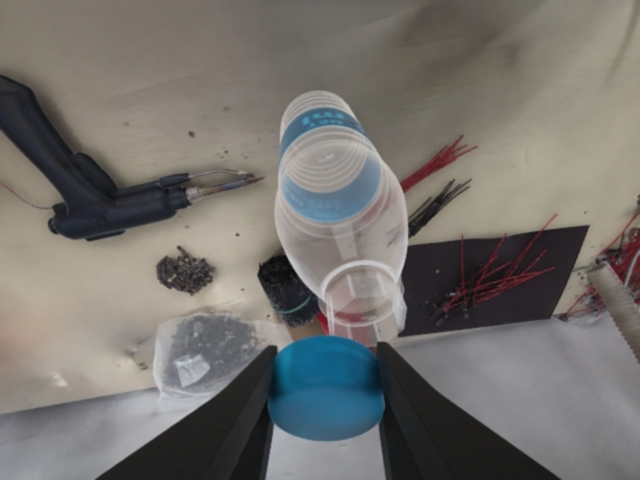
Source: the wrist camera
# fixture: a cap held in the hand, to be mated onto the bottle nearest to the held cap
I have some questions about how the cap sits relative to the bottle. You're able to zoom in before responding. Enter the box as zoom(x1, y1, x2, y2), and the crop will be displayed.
zoom(210, 190, 500, 480)
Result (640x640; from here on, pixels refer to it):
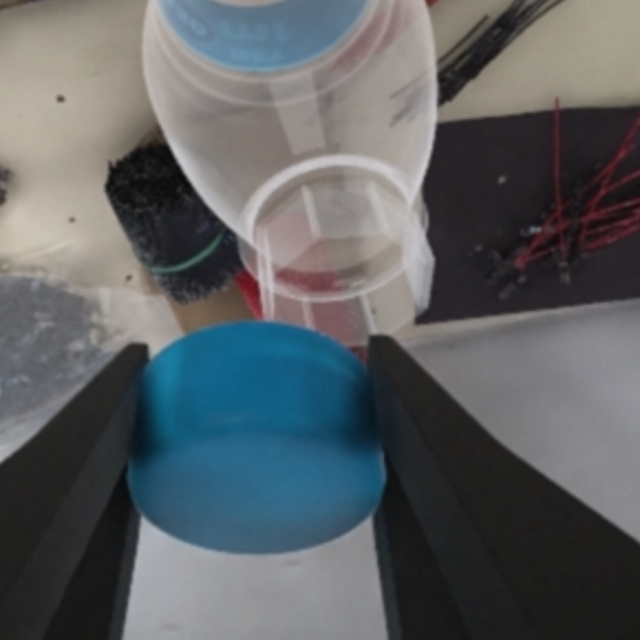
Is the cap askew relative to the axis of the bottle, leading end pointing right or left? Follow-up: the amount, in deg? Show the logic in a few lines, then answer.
Leading end at [255, 396]
10 mm back along its center line: [256, 465]
If it were straight, that would be at [263, 464]
The difference has a component of 7.1 px left
At about 7.8 px/mm, that's 7.1 / 7.8 = 0.9 mm
Its rear end leans asin(0.9 / 10) = 5° that way, so its leading end points right
Final answer: right, 5°
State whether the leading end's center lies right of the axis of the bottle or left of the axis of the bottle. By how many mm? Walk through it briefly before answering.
Leading end at [255, 396], bottle at [347, 292]
Gap along the axis ≈ 12.7 mm
Pushed straight on, it lands at [247, 324]
Its miss has a component of 104.0 px left
Scale that way ≈ 6.62 px/mm
Offset = 104.0 / 6.62 = 15.7 mm
Final answer: left, 15.7 mm
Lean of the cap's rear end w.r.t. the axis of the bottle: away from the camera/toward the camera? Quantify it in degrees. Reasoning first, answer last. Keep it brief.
Leading end at [255, 396]
10 mm back along its center line: [256, 465]
If it were straight, that would be at [263, 464]
The difference has a component of 0.3 px away from the camera
At about 4.46 px/mm, that's 0.3 / 4.46 = 0.1 mm
Its rear end leans asin(0.1 / 10) = 1° that way, so its leading end points toward the camera
Final answer: away, 1°
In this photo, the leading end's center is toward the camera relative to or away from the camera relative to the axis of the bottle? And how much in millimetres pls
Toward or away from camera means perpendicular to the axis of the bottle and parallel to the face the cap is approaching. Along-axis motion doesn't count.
away, 3.2 mm
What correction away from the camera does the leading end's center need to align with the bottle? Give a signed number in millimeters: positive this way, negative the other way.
-3.2
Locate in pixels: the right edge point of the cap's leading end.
[373, 385]
